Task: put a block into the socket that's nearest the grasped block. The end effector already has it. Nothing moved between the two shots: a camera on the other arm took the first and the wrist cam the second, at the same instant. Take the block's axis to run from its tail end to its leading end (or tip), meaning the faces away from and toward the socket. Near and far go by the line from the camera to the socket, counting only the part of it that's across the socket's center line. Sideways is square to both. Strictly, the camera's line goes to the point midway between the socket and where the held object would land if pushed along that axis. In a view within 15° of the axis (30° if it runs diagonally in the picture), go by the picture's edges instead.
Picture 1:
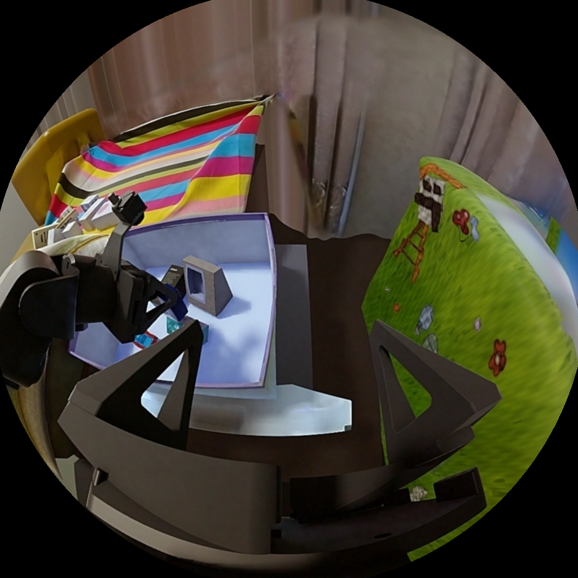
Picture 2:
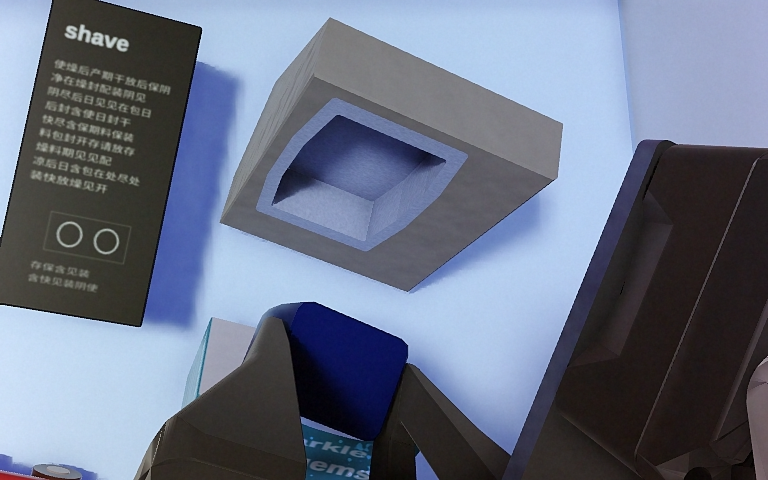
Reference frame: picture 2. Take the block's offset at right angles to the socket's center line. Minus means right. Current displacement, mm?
-3.0 mm
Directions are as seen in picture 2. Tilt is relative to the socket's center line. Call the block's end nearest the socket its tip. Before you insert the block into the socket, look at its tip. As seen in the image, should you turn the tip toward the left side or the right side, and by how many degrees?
The left side, 8 degrees
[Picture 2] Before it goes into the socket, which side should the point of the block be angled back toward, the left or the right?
It should be angled back toward the left.
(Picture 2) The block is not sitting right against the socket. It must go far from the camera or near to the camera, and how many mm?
Far from the camera, by 1.6 mm.
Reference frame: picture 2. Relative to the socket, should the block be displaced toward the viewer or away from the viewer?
Away from the viewer
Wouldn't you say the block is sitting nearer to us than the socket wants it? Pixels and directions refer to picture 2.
Yes
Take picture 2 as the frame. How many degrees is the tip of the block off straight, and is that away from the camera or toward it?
14°, toward the camera
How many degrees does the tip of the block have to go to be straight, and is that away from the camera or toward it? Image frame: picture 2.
14°, away from the camera
